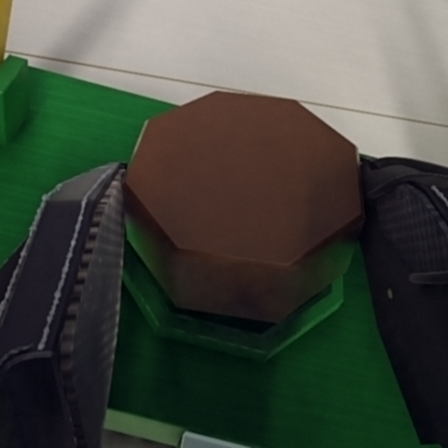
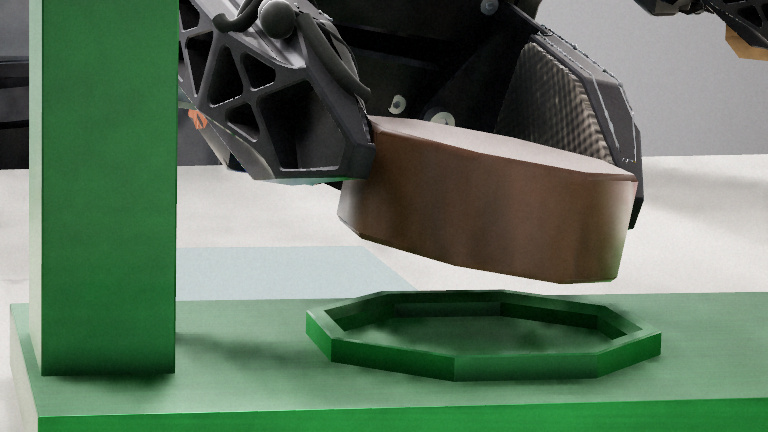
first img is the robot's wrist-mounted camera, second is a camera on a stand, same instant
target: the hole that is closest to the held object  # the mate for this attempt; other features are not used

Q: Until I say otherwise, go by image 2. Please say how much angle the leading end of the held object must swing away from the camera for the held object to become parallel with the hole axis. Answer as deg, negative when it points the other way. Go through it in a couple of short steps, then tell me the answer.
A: If it were straight, the held object would be seen about 81° from end-on
It's seen about 83° from end-on
Its tail end leans 83 - 81 = 2° further from the camera, so its leading end points nearer to the camera
Answer: +2

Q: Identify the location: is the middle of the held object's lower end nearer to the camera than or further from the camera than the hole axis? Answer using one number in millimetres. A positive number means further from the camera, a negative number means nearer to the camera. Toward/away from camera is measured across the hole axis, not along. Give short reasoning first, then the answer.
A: Image 2: leading end at [474, 251], hole at [481, 319]
Image 1: leading end at [239, 221], hole at [231, 228]
Let g be the gap along the axis, d the offset away from image 2's camera, and s the offset to the right in image 2
s ≈ -1.5 mm
In image 2 it looks 11.3 mm out along the axis: 0.98 g + 0.19 d = 11.3
In image 1 it looks 1.9 mm out along the axis: 0.61 g - 0.79 d + 0.06 s = 1.9
Solving: g = 10.5 mm, d = 5.6 mm
Answer: +5.6

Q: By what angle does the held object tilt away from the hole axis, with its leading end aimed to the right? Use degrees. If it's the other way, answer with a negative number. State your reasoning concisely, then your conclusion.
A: Leading end at [474, 251]
10 mm back along its center line: [486, 192]
If it were straight, that would be at [476, 191]
The difference has a component of 10.7 px to the right
At about 6.1 px/mm, that's 10.7 / 6.1 = 1.8 mm
Its tail end leans asin(1.8 / 10) = 10° that way, so its leading end points to the left
Answer: -10

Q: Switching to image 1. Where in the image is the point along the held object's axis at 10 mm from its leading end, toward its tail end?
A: [242, 190]

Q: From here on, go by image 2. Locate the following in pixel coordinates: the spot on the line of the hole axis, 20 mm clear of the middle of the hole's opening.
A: [485, 198]

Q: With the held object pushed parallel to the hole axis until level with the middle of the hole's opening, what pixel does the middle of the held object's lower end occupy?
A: [472, 313]

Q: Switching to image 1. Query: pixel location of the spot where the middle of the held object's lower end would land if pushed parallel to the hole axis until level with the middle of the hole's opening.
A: [228, 248]
